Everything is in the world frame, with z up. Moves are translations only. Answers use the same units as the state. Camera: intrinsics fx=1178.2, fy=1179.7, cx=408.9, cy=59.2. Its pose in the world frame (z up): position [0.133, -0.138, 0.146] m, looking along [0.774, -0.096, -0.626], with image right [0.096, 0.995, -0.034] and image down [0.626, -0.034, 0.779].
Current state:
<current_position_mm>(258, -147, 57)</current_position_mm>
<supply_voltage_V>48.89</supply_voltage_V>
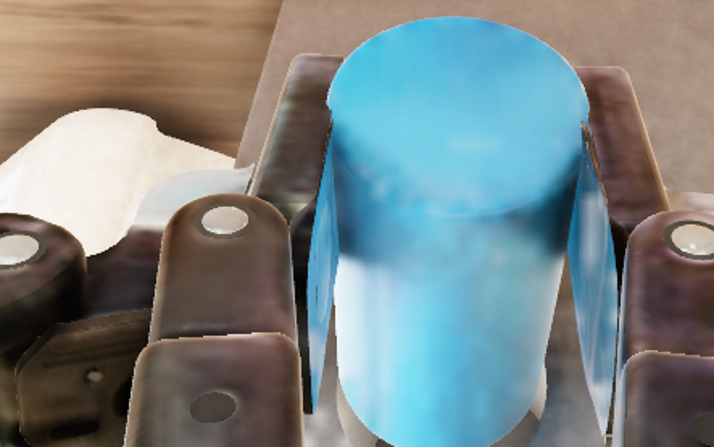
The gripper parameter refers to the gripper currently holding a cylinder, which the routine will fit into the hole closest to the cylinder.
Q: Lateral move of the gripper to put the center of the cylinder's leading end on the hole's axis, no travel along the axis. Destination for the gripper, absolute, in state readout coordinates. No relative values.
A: (258, -147, 59)
